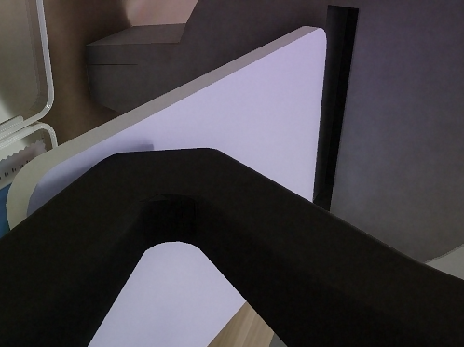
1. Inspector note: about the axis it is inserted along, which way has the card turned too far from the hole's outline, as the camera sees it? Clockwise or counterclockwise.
counterclockwise
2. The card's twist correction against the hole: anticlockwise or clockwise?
The twist correction is clockwise.
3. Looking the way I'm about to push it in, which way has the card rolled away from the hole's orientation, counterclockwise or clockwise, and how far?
Counterclockwise, 2°.
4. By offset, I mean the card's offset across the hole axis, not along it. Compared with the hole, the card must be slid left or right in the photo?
Right
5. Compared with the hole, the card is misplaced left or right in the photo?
Left
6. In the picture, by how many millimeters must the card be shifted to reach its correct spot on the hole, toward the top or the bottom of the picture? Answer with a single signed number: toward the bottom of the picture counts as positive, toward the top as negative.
-0.8 mm
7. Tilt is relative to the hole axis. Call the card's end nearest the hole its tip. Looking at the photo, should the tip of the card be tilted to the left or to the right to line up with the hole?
To the left.
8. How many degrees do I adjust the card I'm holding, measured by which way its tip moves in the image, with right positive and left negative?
-7°
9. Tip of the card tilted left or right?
Right
